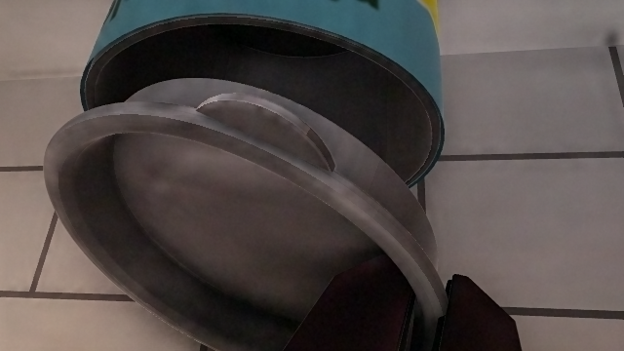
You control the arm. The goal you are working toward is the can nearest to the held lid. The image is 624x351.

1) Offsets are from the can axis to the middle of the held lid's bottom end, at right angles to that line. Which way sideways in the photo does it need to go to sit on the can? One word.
left
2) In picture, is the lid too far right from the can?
Yes
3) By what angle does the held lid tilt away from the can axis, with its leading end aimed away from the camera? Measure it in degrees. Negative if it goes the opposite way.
12.2
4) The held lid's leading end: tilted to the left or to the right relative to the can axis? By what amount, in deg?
18.0° right
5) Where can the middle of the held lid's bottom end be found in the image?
(262, 224)
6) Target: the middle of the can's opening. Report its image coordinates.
(264, 144)
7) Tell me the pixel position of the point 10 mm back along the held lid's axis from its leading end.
(236, 272)
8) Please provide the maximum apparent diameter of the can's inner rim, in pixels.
342
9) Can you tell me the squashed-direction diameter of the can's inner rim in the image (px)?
178
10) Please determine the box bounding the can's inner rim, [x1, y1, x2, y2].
[93, 27, 433, 211]
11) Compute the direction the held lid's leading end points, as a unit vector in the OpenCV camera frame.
[0.35, -0.69, 0.63]
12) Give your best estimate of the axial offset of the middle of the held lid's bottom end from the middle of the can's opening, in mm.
15.5
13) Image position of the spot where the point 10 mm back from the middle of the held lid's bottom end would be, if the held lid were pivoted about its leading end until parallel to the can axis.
(254, 282)
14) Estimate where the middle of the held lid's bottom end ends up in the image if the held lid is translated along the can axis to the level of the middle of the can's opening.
(273, 146)
